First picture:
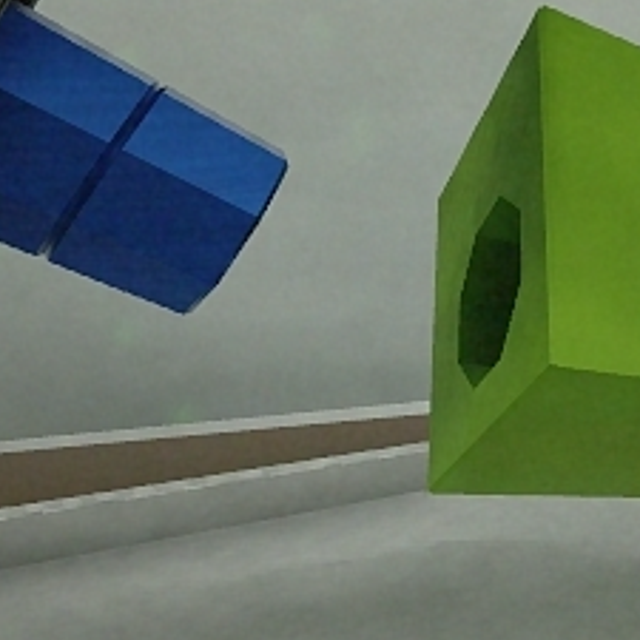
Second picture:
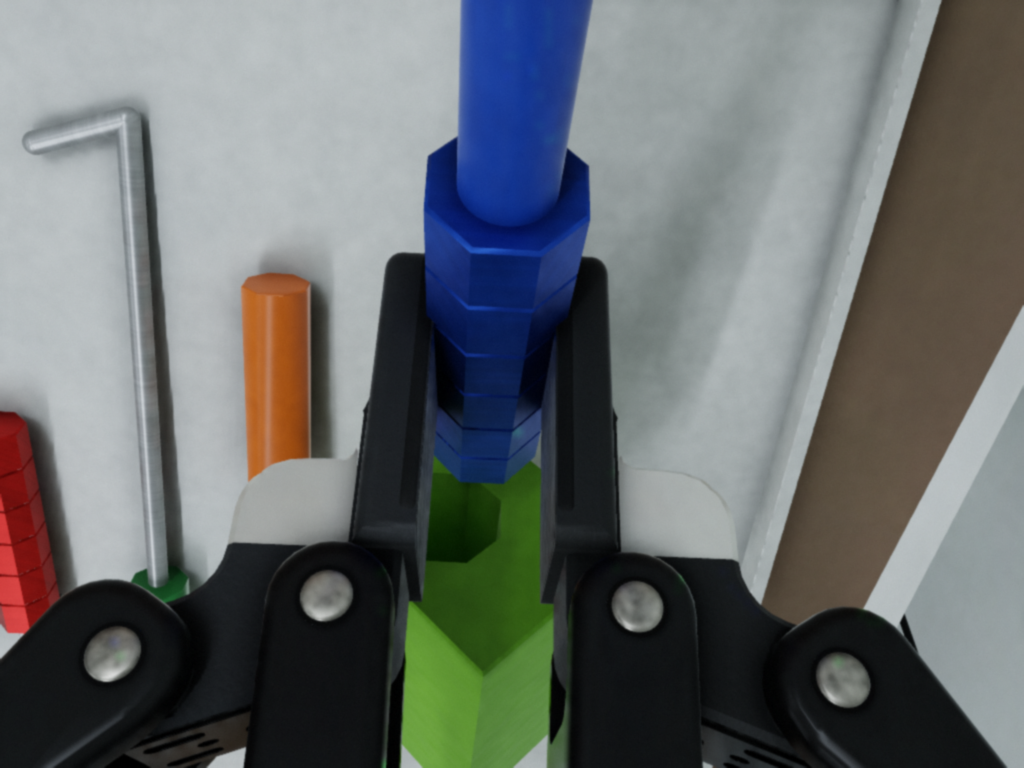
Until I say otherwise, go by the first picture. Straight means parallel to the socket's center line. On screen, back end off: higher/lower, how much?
Higher, 18°
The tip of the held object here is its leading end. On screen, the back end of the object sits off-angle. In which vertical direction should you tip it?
Down
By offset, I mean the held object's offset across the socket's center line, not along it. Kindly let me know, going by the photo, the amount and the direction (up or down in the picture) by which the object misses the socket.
Up, 1 mm
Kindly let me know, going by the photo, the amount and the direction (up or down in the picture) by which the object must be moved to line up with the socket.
Down, 1 mm
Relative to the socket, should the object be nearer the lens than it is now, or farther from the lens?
Nearer
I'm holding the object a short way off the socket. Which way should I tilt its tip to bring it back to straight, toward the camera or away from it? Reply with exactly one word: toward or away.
toward
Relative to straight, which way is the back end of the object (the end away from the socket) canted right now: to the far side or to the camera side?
Camera side
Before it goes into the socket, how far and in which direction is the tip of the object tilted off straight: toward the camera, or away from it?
5° away from the camera
